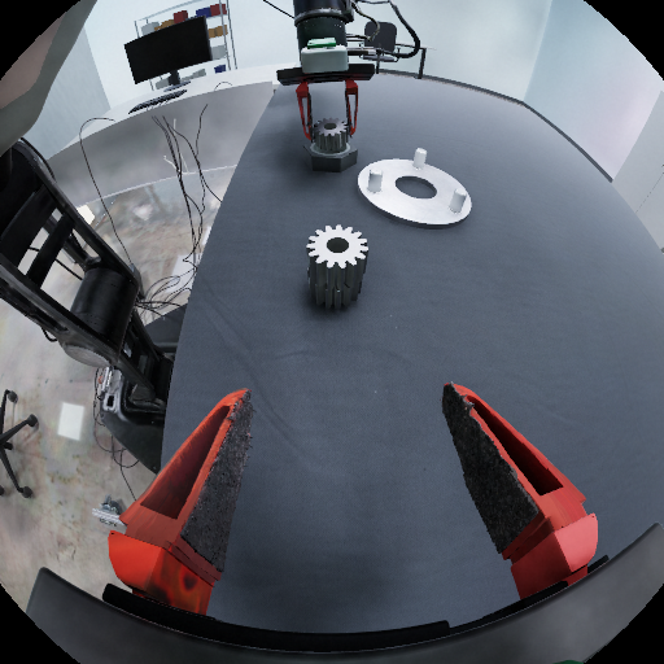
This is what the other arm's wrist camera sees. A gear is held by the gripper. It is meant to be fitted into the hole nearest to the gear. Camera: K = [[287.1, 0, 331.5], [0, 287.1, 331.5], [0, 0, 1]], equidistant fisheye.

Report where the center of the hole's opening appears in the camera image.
(330, 146)

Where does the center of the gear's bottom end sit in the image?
(331, 141)

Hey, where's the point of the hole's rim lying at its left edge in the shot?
(313, 147)

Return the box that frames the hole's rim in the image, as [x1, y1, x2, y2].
[313, 140, 347, 153]

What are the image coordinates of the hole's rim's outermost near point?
(330, 154)

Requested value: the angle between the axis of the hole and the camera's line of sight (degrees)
64.7 degrees

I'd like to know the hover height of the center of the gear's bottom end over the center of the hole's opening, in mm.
8.8 mm

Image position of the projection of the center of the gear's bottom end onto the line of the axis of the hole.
(330, 141)

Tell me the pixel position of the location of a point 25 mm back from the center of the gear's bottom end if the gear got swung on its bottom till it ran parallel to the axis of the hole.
(331, 124)

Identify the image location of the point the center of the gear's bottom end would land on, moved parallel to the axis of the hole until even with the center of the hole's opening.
(331, 147)

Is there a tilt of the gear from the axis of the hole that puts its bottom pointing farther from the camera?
Yes

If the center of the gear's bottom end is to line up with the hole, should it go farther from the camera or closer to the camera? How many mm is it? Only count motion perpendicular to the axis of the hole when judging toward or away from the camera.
Can't tell exactly from this view: probably between 12.0 mm closer and 6.0 mm farther. A closer look or another angle would help.
